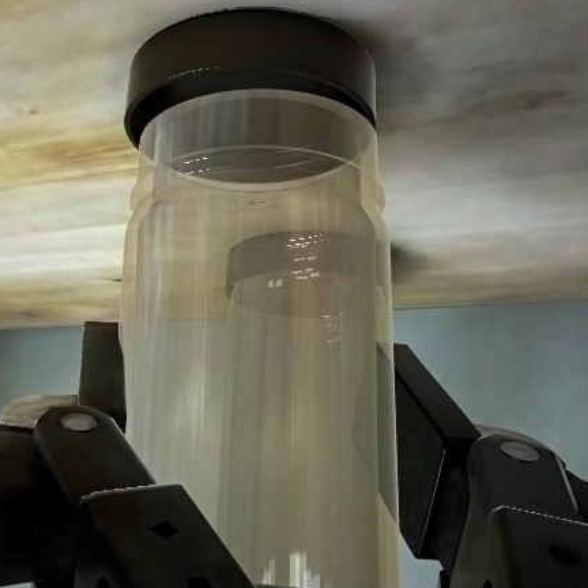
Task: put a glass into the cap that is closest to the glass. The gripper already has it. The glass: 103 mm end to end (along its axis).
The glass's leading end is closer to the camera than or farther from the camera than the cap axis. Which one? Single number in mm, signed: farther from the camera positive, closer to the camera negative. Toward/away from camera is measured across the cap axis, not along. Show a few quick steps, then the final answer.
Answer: Leading end at [255, 148], cap at [246, 132]
Gap along the axis ≈ 6.1 mm
Pushed straight in, it lands at [256, 120]
Its miss has a component of 12.8 px closer to the camera
Scale that way ≈ 2.42 px/mm
Offset = 12.8 / 2.42 = 5.3 mm
So: -5.3

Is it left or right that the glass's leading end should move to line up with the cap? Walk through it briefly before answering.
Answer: Leading end at [255, 148], cap at [246, 132]
Gap along the axis ≈ 6.1 mm
Pushed straight in, it lands at [256, 120]
Its miss has a component of 9.9 px right
Scale that way ≈ 5.14 px/mm
Offset = 9.9 / 5.14 = 1.9 mm
So: Left

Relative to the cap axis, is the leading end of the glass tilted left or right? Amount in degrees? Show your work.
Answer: Leading end at [255, 148]
50 mm back along its center line: [250, 406]
If it were straight, that would be at [242, 406]
The difference has a component of 8.0 px right
At about 5.82 px/mm, that's 8.0 / 5.82 = 1.4 mm
Its back end leans asin(1.4 / 50) = 2° that way, so its leading end points left
So: Left, 2 degrees

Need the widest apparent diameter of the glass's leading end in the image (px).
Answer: 237 px

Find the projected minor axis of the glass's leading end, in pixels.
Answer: 107 px

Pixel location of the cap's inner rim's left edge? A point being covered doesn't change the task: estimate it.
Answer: [129, 130]

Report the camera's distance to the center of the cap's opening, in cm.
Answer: 18.0 cm

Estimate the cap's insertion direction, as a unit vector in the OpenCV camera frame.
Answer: [0.10, -0.95, 0.31]

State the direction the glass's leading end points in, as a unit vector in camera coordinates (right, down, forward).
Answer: [0.07, -0.95, 0.31]

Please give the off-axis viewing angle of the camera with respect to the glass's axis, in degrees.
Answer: 63 degrees

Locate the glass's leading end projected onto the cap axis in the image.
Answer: [244, 160]
